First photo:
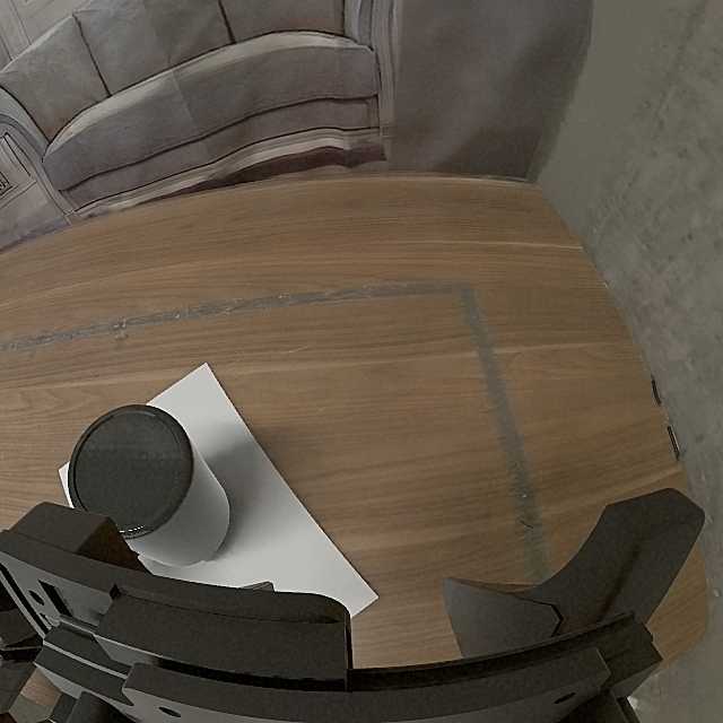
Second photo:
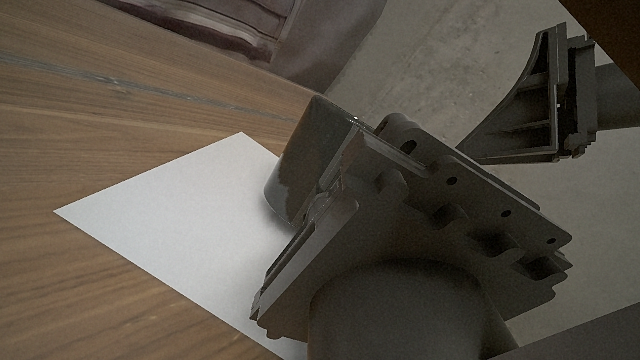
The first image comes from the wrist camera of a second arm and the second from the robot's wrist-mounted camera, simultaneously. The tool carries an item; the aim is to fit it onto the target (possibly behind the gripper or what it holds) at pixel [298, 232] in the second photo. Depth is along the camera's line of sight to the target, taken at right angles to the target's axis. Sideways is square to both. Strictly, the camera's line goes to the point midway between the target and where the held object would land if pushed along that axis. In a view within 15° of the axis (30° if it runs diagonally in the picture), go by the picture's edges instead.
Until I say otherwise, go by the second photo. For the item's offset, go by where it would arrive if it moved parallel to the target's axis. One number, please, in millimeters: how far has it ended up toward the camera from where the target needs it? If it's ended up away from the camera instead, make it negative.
-13.7 mm
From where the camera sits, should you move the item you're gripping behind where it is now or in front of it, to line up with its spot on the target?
In front
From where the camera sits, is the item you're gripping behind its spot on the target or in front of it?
Behind
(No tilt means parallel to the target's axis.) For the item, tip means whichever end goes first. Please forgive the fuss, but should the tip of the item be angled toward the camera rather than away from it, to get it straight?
No
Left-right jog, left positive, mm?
-12.5 mm
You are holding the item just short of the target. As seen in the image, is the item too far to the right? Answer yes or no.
No
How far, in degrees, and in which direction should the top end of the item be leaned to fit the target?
5° to the right
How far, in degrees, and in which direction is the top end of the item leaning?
5° to the left
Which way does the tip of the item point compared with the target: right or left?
Right
